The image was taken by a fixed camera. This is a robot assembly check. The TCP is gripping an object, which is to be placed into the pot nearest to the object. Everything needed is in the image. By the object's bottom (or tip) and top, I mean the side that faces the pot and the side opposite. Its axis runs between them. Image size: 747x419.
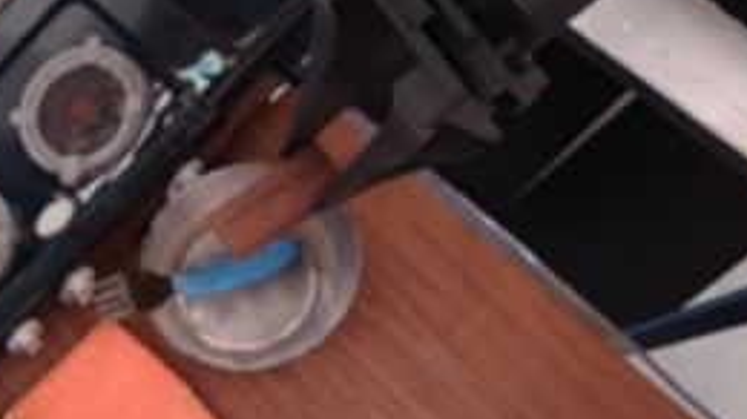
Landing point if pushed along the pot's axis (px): (273, 212)
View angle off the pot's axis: 15°

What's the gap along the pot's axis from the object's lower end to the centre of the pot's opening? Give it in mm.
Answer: Unclear when looking along the axis: about 2 to 46 mm. A look from the side would settle it.
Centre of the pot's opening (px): (245, 265)
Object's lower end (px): (274, 204)

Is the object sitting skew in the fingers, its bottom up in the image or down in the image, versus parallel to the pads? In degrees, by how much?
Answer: Hard to tell from this view: somewhere between 17° up and 13° down. I'd look again from closer, or from another side.

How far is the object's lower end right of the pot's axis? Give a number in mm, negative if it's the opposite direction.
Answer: 12.9

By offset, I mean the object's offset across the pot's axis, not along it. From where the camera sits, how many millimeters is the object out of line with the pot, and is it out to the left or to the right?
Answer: 12.9 mm, to the right

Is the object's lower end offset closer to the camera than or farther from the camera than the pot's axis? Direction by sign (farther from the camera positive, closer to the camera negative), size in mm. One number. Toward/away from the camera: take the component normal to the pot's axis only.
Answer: 29.9
